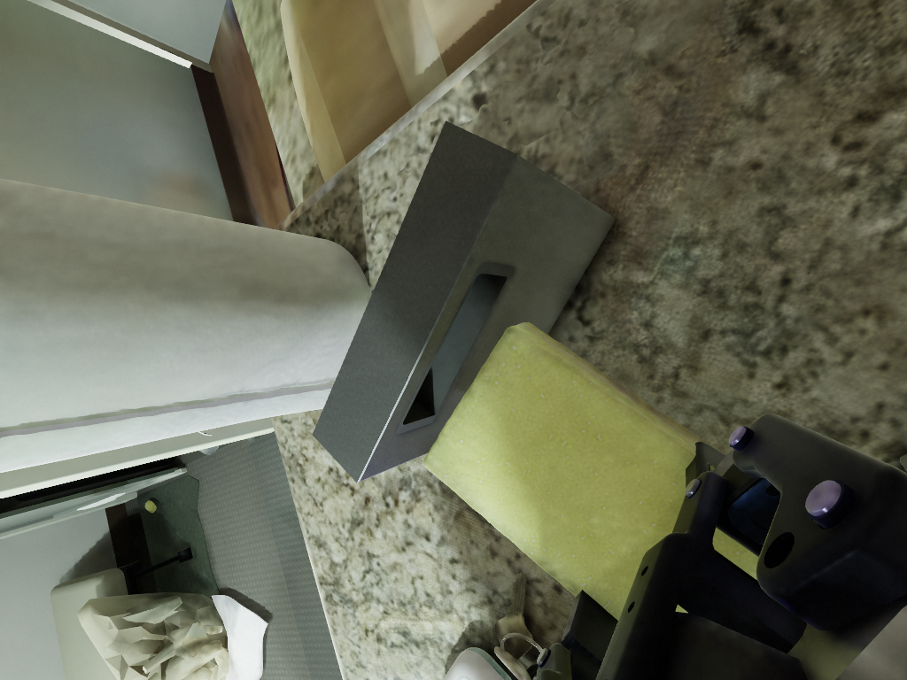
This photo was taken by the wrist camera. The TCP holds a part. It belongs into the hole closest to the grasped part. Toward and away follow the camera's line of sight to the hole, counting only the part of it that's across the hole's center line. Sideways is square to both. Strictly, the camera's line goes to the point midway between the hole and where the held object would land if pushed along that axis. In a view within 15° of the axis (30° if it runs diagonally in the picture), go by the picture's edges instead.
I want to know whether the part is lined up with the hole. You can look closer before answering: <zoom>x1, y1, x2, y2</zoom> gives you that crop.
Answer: <zoom>330, 170, 730, 570</zoom>
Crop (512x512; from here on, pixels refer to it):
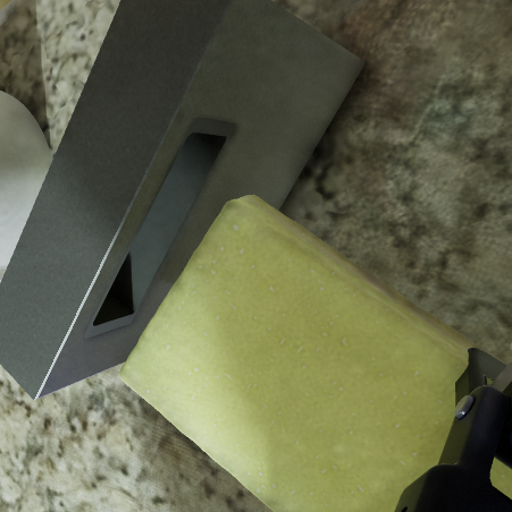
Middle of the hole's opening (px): (158, 233)
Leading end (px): (180, 284)
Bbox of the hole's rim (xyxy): [90, 131, 227, 327]
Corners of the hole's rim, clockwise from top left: (189, 131), (227, 136), (133, 313), (90, 327)
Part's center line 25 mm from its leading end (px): (245, 335)
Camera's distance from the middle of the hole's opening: 18.9 cm
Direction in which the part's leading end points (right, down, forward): [-0.77, -0.57, 0.30]
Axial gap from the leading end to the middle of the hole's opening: 14.9 mm
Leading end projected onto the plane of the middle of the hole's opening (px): (146, 257)
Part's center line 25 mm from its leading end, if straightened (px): (242, 335)

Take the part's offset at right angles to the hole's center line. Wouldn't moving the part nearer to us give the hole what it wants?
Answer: Yes

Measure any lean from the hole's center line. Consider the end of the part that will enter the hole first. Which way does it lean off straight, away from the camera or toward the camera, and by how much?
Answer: Toward the camera, 9°
